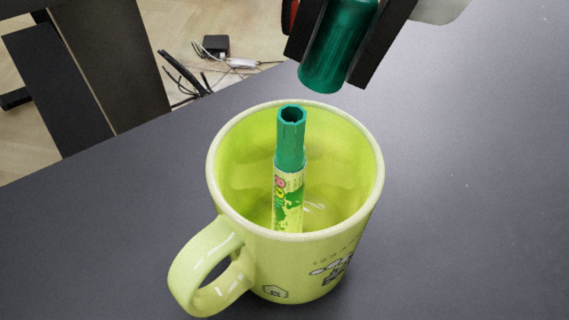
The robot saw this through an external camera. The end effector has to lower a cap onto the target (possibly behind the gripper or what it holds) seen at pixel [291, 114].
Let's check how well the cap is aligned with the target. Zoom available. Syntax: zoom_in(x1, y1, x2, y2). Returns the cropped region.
zoom_in(210, 0, 470, 260)
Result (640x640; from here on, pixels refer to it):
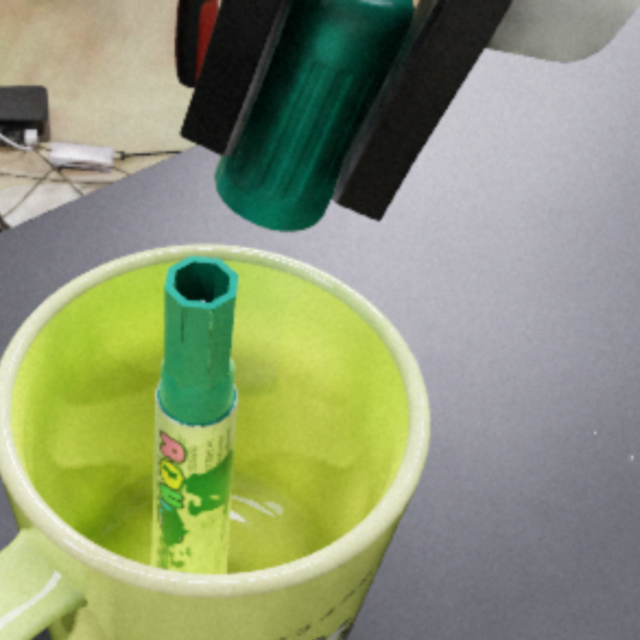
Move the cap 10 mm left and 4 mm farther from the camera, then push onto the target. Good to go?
No. Tilt the cap's back end 14° left, pivoting on its bottom. Then make that move, and guide it straight on.
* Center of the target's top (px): (201, 281)
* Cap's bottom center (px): (269, 190)
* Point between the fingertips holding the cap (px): (291, 137)
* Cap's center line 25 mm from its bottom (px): (335, 38)
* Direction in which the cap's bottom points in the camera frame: [-0.25, 0.56, 0.79]
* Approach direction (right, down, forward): [-0.02, 0.62, 0.79]
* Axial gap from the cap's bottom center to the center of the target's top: 23 mm
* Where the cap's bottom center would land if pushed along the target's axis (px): (256, 301)
